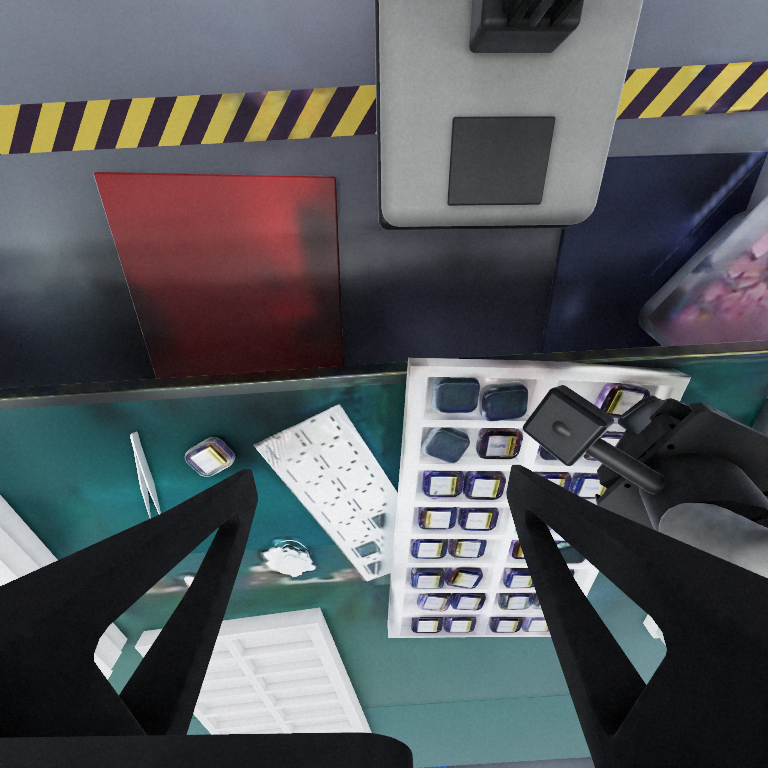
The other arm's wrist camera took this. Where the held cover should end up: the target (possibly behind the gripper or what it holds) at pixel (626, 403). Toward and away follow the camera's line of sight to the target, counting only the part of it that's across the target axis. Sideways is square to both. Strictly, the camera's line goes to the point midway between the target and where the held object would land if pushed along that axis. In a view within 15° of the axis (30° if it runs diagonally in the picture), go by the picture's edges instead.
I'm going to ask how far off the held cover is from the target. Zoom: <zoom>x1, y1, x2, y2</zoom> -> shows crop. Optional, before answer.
<zoom>570, 350, 700, 480</zoom>
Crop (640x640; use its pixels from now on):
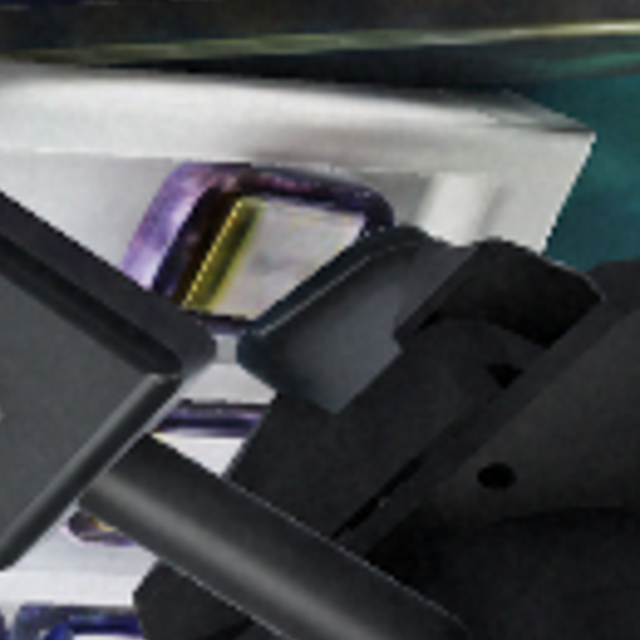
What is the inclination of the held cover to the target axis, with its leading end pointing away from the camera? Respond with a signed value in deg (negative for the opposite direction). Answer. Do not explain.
-11
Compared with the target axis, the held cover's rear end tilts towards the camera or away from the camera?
Away
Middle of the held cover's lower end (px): (361, 324)
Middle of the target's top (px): (275, 264)
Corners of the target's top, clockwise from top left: (240, 196), (372, 217), (309, 329), (181, 310)
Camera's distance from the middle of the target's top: 41.2 cm
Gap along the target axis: 26.8 mm
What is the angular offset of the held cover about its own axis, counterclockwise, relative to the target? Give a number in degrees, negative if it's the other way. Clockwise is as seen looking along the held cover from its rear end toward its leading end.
-24
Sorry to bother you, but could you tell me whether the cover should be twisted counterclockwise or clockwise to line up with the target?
Counterclockwise
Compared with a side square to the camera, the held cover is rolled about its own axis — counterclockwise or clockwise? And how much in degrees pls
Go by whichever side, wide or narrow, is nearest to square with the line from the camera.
Counterclockwise, 1 degree
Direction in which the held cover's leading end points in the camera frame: [-0.14, -0.57, 0.81]
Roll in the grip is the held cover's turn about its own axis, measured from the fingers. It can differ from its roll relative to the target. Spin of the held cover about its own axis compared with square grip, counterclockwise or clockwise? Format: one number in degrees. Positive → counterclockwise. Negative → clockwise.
-16
